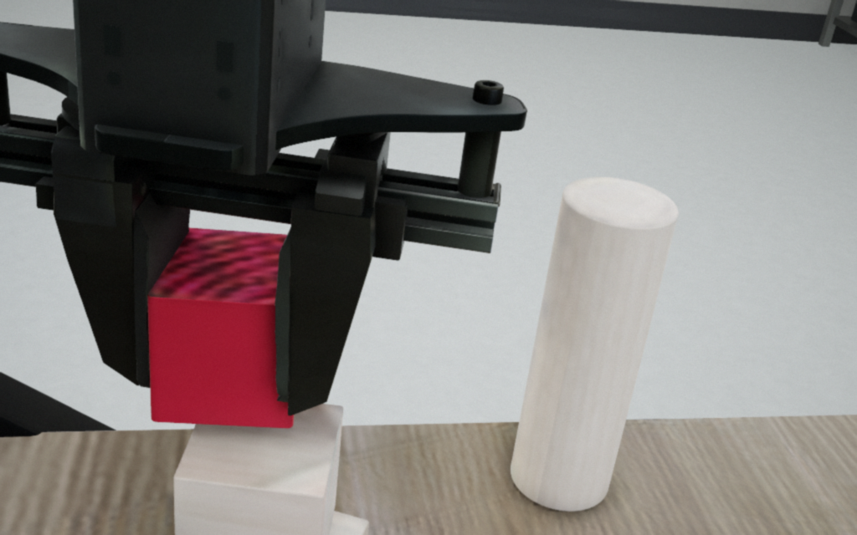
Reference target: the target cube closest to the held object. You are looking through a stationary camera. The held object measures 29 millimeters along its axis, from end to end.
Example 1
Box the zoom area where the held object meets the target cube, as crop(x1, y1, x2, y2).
crop(60, 105, 490, 535)
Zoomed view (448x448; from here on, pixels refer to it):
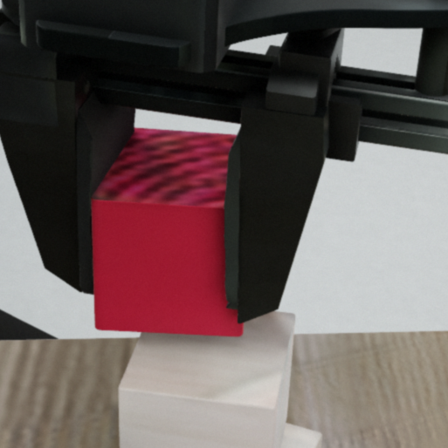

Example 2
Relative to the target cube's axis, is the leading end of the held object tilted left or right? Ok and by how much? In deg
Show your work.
Leading end at [176, 289]
20 mm back along its center line: [178, 207]
If it were straight, that would be at [177, 207]
The difference has a component of 0.6 px right
At about 5.19 px/mm, that's 0.6 / 5.19 = 0.1 mm
Its upper end leans asin(0.1 / 20) = 0° that way
So: 0°

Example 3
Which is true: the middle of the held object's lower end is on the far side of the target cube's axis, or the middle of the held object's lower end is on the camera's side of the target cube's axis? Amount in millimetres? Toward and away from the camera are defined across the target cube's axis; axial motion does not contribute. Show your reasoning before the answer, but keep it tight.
Leading end at [176, 289], target cube at [212, 347]
Gap along the axis ≈ 4.7 mm
Pushed straight on, it lands at [176, 308]
Its miss has a component of 39.0 px away from the camera
Scale that way ≈ 3.08 px/mm
Offset = 39.0 / 3.08 = 12.7 mm
So: far side, 12.7 mm

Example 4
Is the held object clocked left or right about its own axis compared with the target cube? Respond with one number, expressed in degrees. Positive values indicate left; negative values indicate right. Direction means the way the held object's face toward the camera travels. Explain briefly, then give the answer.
Across its leading end, its midline runs from [106, 286] to [246, 293]
Matched to the target cube, that would run from [108, 281] to [245, 298]
So it's rolled about 7° right
So: -7
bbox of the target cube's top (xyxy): [116, 294, 296, 406]
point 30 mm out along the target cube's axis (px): [216, 220]
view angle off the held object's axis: 53°
